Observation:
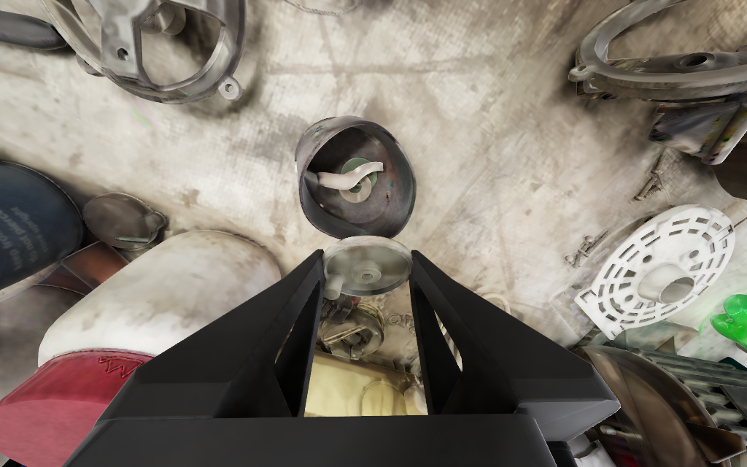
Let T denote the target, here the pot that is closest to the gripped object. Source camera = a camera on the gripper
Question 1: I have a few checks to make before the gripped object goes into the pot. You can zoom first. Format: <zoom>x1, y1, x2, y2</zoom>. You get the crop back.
<zoom>170, 50, 500, 380</zoom>
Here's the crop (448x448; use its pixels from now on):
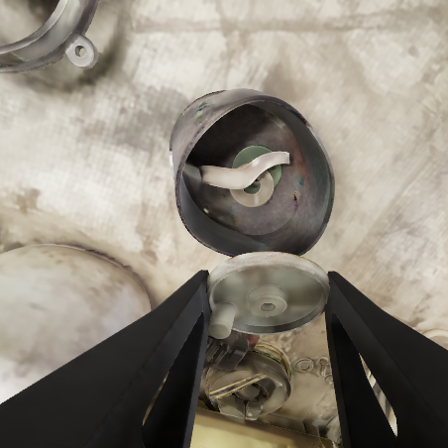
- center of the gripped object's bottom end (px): (268, 289)
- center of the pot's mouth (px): (260, 191)
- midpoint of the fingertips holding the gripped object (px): (268, 284)
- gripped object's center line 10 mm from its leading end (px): (268, 313)
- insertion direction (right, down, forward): [-0.07, -0.47, 0.88]
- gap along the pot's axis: 40.1 mm
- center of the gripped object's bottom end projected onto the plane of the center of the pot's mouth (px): (264, 240)

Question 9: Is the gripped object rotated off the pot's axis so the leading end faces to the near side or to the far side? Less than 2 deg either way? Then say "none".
near side

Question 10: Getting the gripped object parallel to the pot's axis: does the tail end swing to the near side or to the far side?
near side

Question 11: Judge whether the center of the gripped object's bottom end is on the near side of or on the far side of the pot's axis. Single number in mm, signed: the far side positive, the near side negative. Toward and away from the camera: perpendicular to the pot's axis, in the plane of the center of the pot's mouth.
23.8

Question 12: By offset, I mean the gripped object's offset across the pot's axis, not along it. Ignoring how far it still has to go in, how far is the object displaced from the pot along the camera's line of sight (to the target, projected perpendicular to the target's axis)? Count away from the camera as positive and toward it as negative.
+23.8 mm

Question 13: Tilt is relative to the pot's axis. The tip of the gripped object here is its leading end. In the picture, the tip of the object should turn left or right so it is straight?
left
